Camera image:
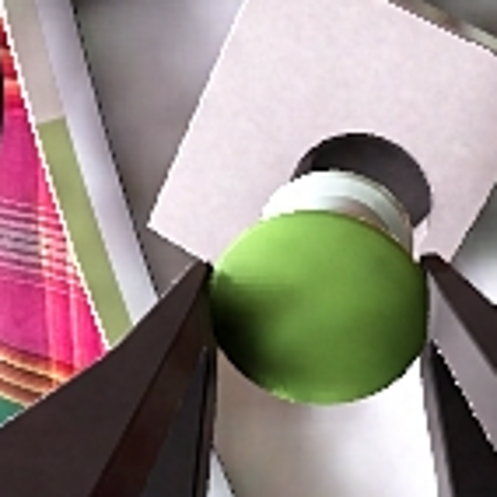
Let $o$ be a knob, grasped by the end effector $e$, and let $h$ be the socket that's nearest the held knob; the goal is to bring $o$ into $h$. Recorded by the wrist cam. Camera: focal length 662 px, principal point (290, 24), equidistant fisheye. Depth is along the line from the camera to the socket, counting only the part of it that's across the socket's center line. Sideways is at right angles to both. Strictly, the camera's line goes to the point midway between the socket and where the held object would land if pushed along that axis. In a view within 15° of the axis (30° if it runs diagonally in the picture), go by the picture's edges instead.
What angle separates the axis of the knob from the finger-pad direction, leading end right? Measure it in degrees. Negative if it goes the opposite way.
+8

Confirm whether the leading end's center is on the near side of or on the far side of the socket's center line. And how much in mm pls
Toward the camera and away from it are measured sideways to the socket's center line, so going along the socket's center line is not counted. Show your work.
Leading end at (334, 243), socket at (358, 204)
Gap along the axis ≈ 19.4 mm
Pushed straight in, it lands at (353, 212)
Its miss has a component of 9.5 px to the far side
Scale that way ≈ 4.13 px/mm
Offset = 9.5 / 4.13 = 2.3 mm
=> 2.3 mm to the far side

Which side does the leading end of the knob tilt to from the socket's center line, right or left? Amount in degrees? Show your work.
Leading end at (334, 243)
30 mm back along its center line: (317, 316)
If it were straight, that would be at (292, 310)
The difference has a component of 23.7 px right
At about 6.36 px/mm, that's 23.7 / 6.36 = 3.7 mm
Its rear end leans asin(3.7 / 30) = 7° that way, so its leading end points left
=> 7° left
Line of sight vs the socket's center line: 21°
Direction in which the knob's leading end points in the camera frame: [0.15, -0.07, 0.99]
